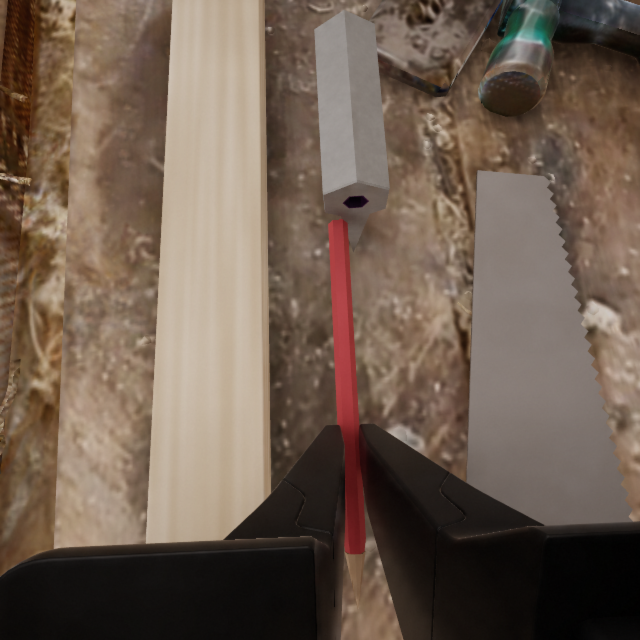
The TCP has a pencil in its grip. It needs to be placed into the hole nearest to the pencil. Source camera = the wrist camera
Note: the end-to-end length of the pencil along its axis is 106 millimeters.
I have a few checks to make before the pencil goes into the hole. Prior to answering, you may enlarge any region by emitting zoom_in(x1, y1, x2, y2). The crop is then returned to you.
zoom_in(290, 190, 420, 320)
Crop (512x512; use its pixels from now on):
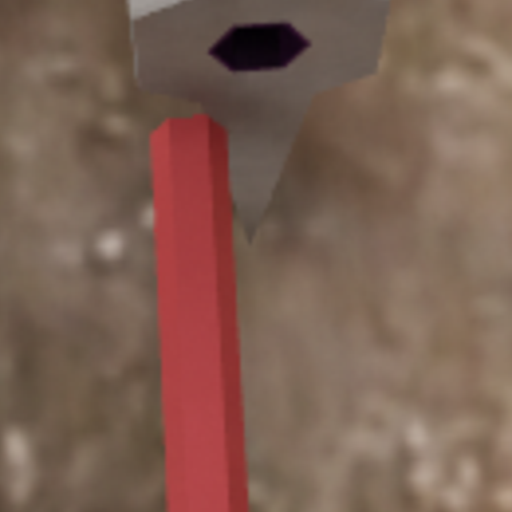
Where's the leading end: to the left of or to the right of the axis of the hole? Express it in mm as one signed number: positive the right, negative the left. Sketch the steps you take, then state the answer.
Leading end at (188, 132), hole at (259, 47)
Gap along the axis ≈ 2.5 mm
Pushed straight in, it lands at (186, 102)
Its miss has a component of 75.7 px to the left
Scale that way ≈ 13.1 px/mm
Offset = 75.7 / 13.1 = 5.8 mm
Answer: -5.8
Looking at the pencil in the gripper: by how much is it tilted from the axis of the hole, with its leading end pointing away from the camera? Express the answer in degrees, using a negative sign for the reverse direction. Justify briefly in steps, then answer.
Leading end at (188, 132)
30 mm back along its center line: (207, 501)
If it were straight, that would be at (210, 502)
The difference has a component of 1.3 px nearer to the camera
At about 2.97 px/mm, that's 1.3 / 2.97 = 0.4 mm
Its tail end leans asin(0.4 / 30) = 1° that way, so its leading end points further from the camera
Answer: 1
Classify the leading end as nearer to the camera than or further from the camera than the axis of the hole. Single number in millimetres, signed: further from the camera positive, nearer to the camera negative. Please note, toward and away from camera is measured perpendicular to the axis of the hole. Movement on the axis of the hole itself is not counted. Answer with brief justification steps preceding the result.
Leading end at (188, 132), hole at (259, 47)
Gap along the axis ≈ 2.5 mm
Pushed straight in, it lands at (186, 102)
Its miss has a component of 48.0 px further from the camera
Scale that way ≈ 6.3 px/mm
Offset = 48.0 / 6.3 = 7.6 mm
Answer: 7.6
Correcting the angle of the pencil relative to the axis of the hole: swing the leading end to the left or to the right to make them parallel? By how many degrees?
0 degrees
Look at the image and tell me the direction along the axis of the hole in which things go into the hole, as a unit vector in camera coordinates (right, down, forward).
[-0.05, -0.98, 0.22]
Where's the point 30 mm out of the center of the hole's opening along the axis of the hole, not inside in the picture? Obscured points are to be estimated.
(287, 438)
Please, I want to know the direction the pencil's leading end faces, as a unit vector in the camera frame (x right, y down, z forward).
[-0.04, -0.97, 0.23]
